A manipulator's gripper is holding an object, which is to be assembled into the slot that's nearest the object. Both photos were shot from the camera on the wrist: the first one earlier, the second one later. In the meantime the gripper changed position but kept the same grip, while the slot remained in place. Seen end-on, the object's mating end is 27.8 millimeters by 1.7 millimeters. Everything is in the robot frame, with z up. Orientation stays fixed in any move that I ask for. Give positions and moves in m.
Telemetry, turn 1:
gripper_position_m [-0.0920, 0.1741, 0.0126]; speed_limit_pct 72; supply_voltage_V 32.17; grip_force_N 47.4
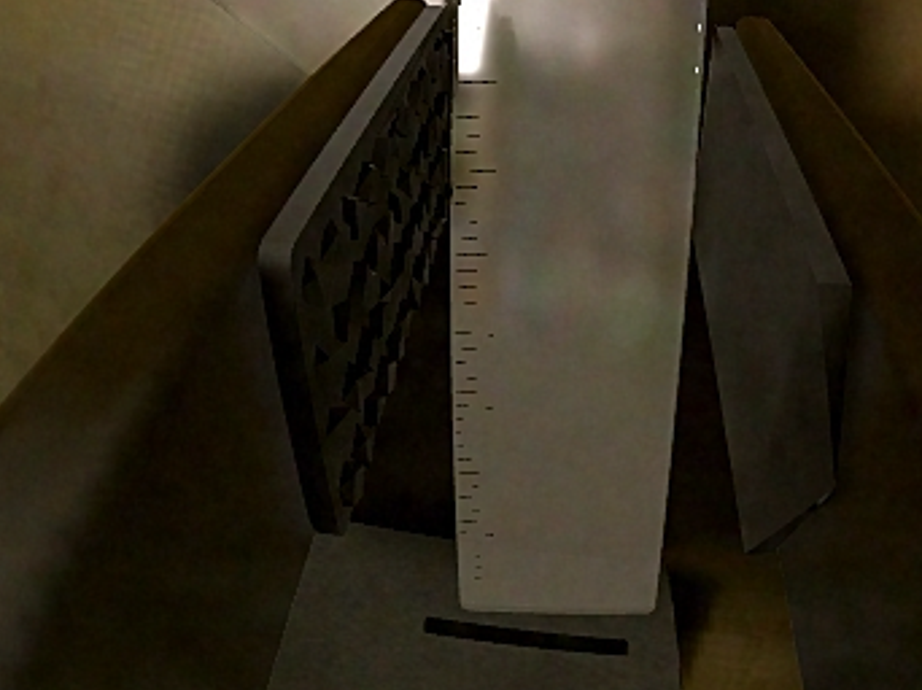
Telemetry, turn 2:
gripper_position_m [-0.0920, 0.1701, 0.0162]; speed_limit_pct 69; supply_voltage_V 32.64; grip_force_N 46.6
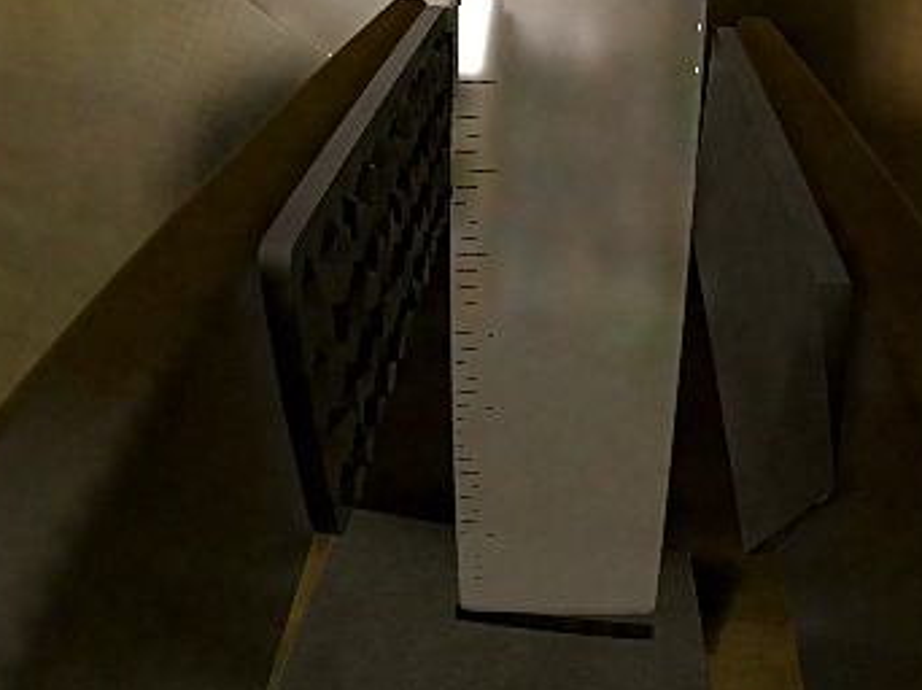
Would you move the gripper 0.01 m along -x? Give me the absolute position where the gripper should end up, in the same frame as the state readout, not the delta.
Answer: [-0.1020, 0.1701, 0.0162]
